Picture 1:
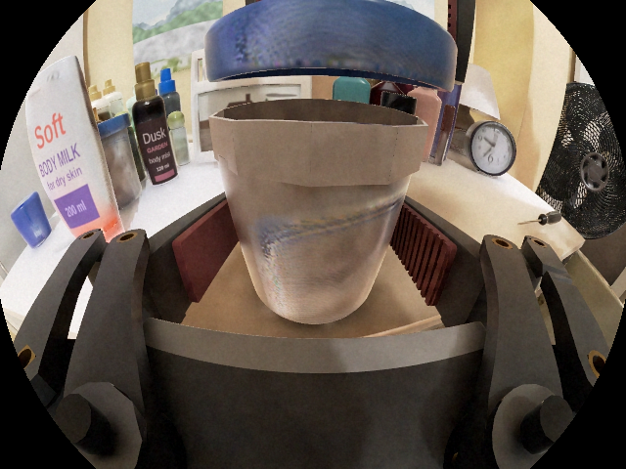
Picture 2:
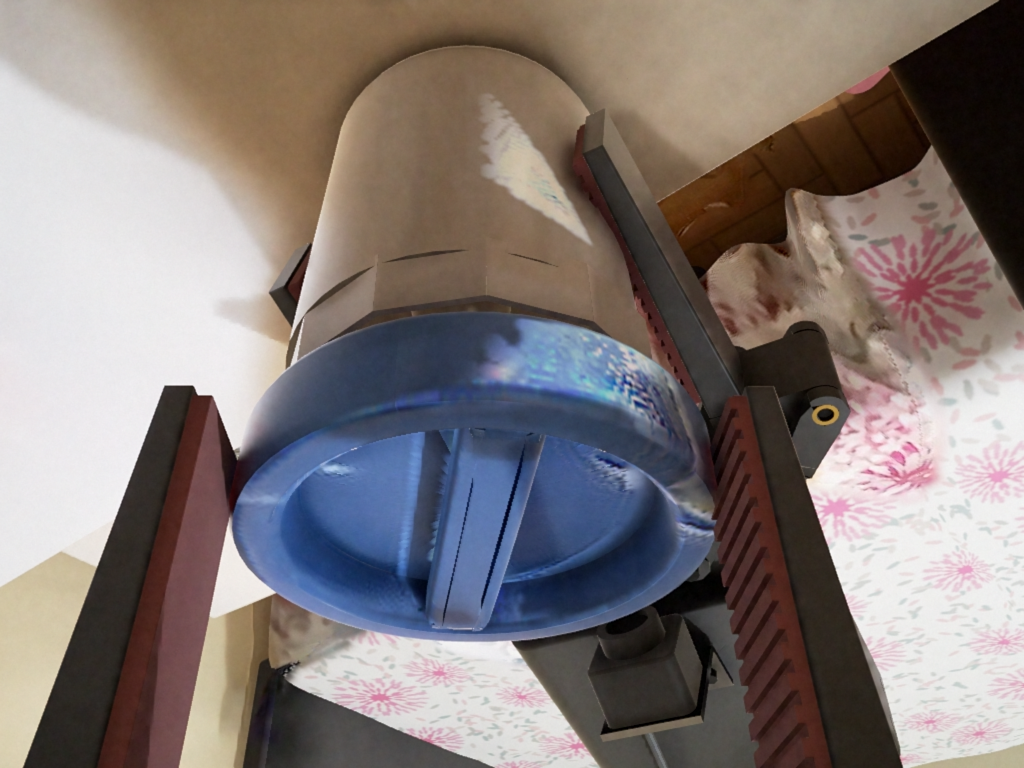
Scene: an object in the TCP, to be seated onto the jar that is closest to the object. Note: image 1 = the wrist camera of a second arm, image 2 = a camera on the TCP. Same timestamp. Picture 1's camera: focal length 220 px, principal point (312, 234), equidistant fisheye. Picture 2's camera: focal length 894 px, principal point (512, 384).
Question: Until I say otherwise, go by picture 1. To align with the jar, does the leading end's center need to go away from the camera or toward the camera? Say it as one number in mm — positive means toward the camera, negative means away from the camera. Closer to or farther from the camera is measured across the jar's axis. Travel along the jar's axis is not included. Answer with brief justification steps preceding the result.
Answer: Picture 1: leading end at (330, 74), jar at (319, 105)
Picture 2: leading end at (478, 466), jar at (472, 432)
Let g be the gap along the axis, d the offset away from picture 1's camera, and s the offset to the right in picture 1
s ≈ 3.6 mm
In picture 1 it looks 12.5 mm out along the axis: 1.0 g + 0.09 d = 12.5
In picture 2 it looks 6.4 mm out along the axis: 0.8 g - 0.54 d - 0.28 s = 6.4
Solving: g = 12.1 mm, d = 4.2 mm
So: 4.2

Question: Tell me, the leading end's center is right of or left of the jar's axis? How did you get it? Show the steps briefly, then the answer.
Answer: Leading end at (330, 74), jar at (319, 105)
Gap along the axis ≈ 12.2 mm
Pushed straight on, it lands at (329, 104)
Its miss has a component of 9.7 px right
Scale that way ≈ 2.69 px/mm
Offset = 9.7 / 2.69 = 3.6 mm
So: right

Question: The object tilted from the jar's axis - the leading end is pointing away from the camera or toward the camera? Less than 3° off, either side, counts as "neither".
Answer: neither
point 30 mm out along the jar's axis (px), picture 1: (321, 28)
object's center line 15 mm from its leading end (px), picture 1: (331, 37)
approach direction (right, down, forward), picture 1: [-0.02, 0.78, 0.63]
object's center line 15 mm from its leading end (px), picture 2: (478, 535)
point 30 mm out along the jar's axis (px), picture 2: (471, 563)
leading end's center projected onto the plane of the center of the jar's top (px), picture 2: (478, 416)
